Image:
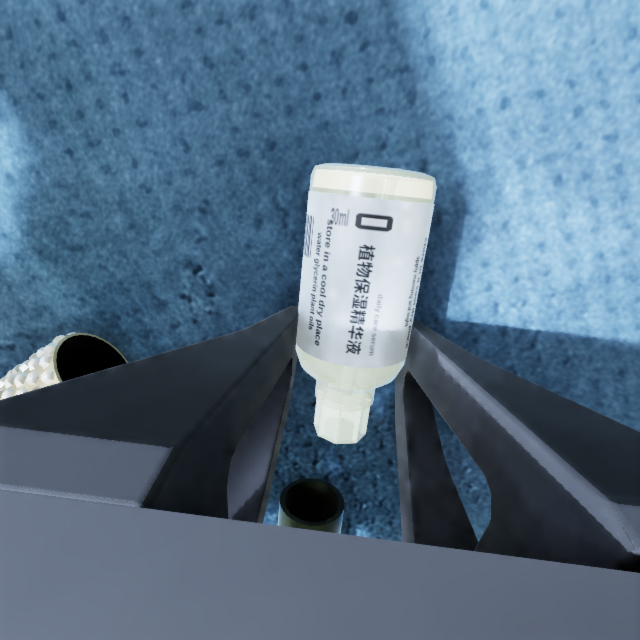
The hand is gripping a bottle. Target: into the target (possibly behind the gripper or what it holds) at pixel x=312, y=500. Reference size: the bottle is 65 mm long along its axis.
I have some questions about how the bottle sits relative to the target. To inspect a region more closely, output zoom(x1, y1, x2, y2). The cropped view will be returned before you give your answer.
zoom(220, 240, 550, 570)
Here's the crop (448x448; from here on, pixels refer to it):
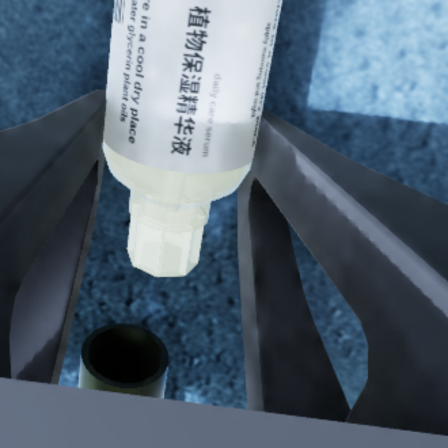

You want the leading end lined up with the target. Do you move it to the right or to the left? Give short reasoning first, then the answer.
Leading end at (162, 256), target at (125, 353)
Gap along the axis ≈ 22.8 mm
Pushed straight in, it lands at (150, 351)
Its miss has a component of 24.7 px to the right
Scale that way ≈ 4.84 px/mm
Offset = 24.7 / 4.84 = 5.1 mm
Answer: Left

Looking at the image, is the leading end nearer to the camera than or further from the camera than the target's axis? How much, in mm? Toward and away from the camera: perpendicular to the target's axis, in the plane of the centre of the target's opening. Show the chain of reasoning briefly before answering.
Leading end at (162, 256), target at (125, 353)
Gap along the axis ≈ 22.8 mm
Pushed straight in, it lands at (150, 351)
Its miss has a component of 5.8 px further from the camera
Scale that way ≈ 3.49 px/mm
Offset = 5.8 / 3.49 = 1.7 mm
Answer: Further, 1.7 mm

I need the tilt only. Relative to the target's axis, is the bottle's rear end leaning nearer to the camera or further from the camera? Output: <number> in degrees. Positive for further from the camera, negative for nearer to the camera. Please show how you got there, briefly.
If it were straight, the bottle would be seen about 58° from end-on
It's seen about 58° from end-on
Its rear end leans 58 - 58 = 0°
Answer: 0

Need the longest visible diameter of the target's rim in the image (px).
75 px

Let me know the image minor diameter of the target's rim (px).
54 px

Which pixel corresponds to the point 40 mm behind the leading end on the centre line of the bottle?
(189, 57)

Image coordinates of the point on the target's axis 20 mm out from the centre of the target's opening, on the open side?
(134, 270)

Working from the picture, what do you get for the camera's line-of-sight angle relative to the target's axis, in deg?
48 deg

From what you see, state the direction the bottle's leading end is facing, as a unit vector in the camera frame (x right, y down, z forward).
[-0.10, 0.95, 0.31]

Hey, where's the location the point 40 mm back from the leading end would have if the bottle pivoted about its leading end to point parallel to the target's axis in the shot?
(187, 56)
